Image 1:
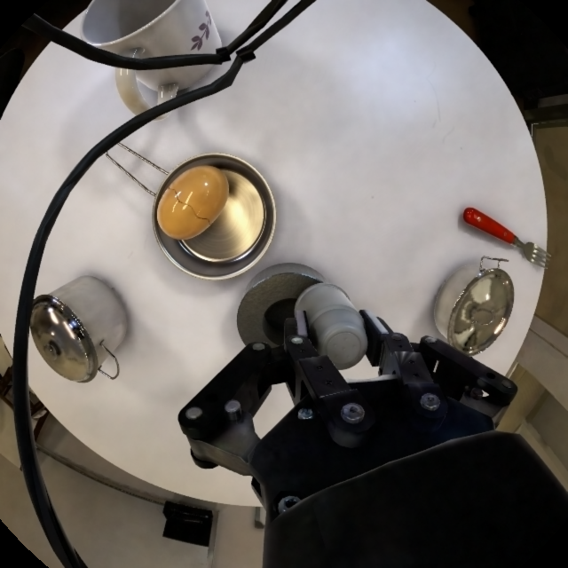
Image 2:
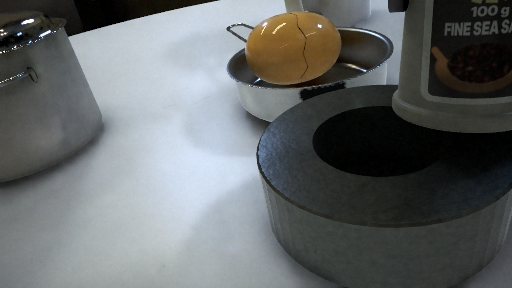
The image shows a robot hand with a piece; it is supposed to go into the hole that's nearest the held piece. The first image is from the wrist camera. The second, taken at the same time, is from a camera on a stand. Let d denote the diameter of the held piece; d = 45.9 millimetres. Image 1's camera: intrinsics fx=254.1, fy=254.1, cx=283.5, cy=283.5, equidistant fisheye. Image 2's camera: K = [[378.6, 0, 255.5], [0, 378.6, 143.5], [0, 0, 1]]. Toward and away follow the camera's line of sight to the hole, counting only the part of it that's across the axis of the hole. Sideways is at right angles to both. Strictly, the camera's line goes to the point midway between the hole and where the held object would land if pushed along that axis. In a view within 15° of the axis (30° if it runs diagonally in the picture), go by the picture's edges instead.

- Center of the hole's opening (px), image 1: (290, 324)
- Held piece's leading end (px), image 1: (323, 310)
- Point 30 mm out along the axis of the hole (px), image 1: (292, 343)
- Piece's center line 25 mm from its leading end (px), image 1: (328, 320)
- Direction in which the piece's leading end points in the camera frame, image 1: [-0.01, -0.18, 0.98]
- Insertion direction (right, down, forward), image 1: [-0.03, -0.34, 0.94]
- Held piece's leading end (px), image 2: (461, 109)
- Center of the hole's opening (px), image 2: (376, 136)
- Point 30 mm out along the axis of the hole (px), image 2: (376, 58)
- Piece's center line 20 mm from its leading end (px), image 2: (467, 51)
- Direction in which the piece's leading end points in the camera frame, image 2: [0.11, 0.91, 0.40]
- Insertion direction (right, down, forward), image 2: [0.17, 0.83, 0.53]
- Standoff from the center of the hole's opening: 6 mm
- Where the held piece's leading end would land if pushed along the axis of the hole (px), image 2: (459, 122)
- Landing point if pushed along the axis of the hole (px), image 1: (321, 307)

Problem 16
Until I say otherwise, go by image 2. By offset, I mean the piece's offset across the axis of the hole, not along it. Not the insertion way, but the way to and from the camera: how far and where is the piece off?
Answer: 12 mm too far from the camera

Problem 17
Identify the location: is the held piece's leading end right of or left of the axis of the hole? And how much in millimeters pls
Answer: 27 mm right

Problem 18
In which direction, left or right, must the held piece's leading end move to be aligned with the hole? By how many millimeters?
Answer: 27 mm left

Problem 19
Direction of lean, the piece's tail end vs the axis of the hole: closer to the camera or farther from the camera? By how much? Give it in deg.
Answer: 9 degrees farther

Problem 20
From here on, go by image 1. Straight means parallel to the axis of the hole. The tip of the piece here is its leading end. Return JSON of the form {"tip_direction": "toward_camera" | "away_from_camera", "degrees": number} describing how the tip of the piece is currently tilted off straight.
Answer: {"tip_direction": "away_from_camera", "degrees": 9}

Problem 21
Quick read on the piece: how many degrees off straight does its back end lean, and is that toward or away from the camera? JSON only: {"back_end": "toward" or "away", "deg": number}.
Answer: {"back_end": "toward", "deg": 9}
